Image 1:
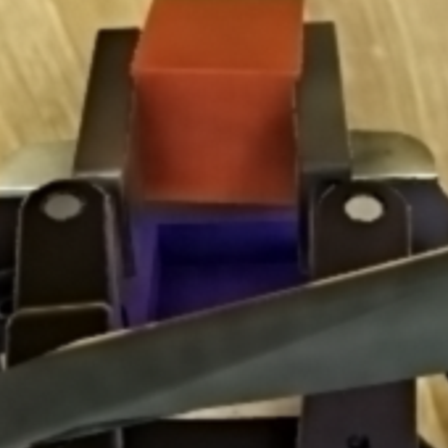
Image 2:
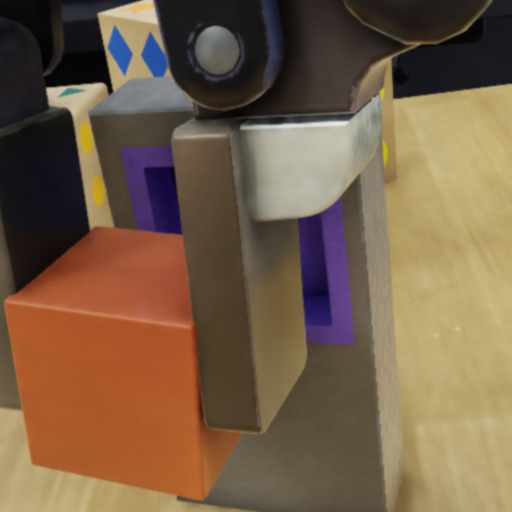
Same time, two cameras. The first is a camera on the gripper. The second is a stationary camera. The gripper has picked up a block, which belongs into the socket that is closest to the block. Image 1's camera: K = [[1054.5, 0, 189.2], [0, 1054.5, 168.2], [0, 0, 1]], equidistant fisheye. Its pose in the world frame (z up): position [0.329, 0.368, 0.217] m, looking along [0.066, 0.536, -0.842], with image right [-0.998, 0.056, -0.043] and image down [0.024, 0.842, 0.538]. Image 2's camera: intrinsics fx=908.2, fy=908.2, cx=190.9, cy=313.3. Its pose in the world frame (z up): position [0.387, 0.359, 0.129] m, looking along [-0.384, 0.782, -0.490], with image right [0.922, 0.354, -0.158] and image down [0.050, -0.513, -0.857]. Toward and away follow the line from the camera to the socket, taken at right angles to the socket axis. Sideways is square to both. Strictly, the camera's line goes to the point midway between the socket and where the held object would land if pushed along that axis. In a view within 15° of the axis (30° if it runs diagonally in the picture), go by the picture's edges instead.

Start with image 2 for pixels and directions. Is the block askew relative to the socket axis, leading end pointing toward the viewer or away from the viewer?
Away
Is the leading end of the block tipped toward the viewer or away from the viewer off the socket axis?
Away
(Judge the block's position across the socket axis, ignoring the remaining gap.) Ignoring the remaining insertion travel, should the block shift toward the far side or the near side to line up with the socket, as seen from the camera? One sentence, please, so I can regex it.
It should shift toward the far side.
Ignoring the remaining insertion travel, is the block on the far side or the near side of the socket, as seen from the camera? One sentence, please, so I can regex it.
It is on the near side.
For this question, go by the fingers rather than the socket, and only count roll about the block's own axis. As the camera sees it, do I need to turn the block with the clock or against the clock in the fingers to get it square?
against
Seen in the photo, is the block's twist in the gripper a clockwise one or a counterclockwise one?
It's a clockwise twist.
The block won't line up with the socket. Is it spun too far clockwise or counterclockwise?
It's spun 5° too far clockwise.
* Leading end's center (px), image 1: (227, 157)
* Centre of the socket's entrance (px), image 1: (232, 268)
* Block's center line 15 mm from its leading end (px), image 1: (224, 82)
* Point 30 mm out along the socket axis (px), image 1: (226, 130)
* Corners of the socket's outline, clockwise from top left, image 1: (156, 224), (307, 220), (317, 319), (146, 323)
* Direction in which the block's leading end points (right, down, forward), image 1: [0.05, 0.80, 0.60]
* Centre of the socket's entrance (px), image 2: (238, 247)
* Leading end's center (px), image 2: (180, 312)
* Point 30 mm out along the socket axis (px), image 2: (174, 341)
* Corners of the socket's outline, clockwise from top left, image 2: (142, 167), (315, 163), (332, 326), (173, 318)
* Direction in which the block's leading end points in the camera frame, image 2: [0.37, -0.45, 0.81]
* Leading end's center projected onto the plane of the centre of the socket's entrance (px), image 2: (236, 234)
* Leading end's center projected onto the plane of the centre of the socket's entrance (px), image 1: (232, 277)
